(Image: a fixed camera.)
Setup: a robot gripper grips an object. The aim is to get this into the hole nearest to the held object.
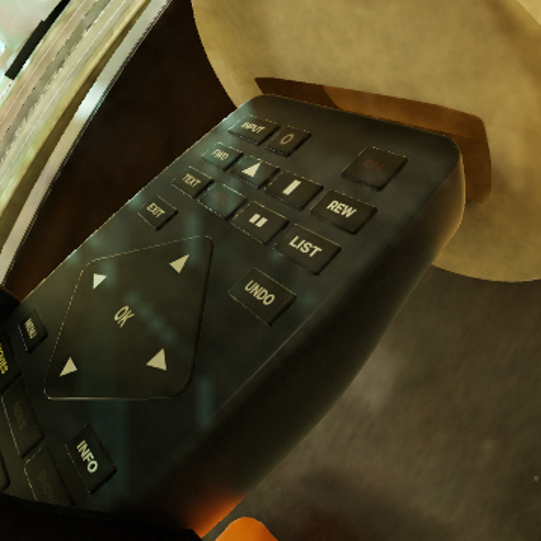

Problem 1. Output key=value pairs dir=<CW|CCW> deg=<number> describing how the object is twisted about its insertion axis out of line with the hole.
dir=CW deg=2

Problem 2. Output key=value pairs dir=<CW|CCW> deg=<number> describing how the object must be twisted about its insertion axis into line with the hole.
dir=CCW deg=2

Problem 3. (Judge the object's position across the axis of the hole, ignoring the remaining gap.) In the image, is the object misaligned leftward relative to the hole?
No

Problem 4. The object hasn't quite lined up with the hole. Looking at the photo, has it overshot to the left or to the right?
It has overshot to the right.

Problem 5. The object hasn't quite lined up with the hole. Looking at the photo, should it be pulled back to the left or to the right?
It should be pulled back to the left.

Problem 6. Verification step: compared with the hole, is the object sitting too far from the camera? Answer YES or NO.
YES

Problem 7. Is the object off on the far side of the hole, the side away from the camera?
Yes

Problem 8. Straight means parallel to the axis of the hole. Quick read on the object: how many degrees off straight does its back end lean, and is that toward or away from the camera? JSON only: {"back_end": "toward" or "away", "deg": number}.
{"back_end": "toward", "deg": 3}

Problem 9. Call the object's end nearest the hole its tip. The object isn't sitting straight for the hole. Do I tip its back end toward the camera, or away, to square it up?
Away

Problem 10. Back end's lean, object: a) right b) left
b

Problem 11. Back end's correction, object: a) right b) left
a
